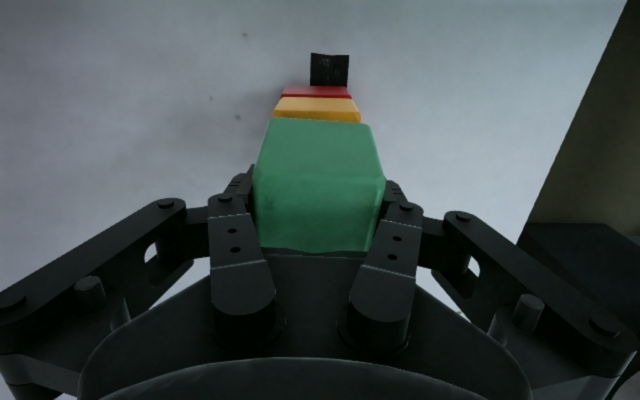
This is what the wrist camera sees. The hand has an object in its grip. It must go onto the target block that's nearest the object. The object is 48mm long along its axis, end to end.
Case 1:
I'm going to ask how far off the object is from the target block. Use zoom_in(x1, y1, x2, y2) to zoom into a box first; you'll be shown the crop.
zoom_in(260, 50, 450, 240)
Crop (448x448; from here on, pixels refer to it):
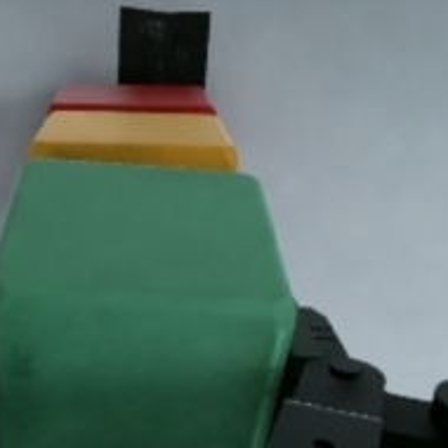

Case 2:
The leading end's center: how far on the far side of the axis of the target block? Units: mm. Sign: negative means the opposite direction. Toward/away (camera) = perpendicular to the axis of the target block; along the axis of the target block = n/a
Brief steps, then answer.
Leading end at (134, 265), target block at (131, 248)
Gap along the axis ≈ 17.6 mm
Pushed straight on, it lands at (134, 240)
Its miss has a component of 8.0 px closer to the camera
Scale that way ≈ 4.05 px/mm
Offset = 8.0 / 4.05 = 2.0 mm
Answer: -2.0

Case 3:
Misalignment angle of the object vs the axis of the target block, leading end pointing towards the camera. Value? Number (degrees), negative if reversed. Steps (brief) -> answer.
Leading end at (134, 265)
30 mm back along its center line: (132, 352)
If it were straight, that would be at (133, 323)
The difference has a component of 30.5 px farther from the camera
At about 4.95 px/mm, that's 30.5 / 4.95 = 6.2 mm
Its rear end leans asin(6.2 / 30) = 12° that way, so its leading end points closer to the camera
Answer: 12

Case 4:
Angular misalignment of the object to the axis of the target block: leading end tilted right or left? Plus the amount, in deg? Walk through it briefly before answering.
Leading end at (134, 265)
30 mm back along its center line: (132, 352)
If it were straight, that would be at (133, 323)
The difference has a component of 0.8 px left
At about 5.48 px/mm, that's 0.8 / 5.48 = 0.1 mm
Its rear end leans asin(0.1 / 30) = 0° that way
Answer: 0°

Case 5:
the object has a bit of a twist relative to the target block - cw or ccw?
cw

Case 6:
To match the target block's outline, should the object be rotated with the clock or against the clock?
against

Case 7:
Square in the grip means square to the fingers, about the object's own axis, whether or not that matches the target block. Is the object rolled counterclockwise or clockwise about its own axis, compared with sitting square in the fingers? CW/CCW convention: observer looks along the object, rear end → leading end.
Clockwise
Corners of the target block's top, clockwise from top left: (28, 144), (239, 150), (223, 340), (35, 335)
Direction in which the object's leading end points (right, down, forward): [0.00, -0.62, 0.78]
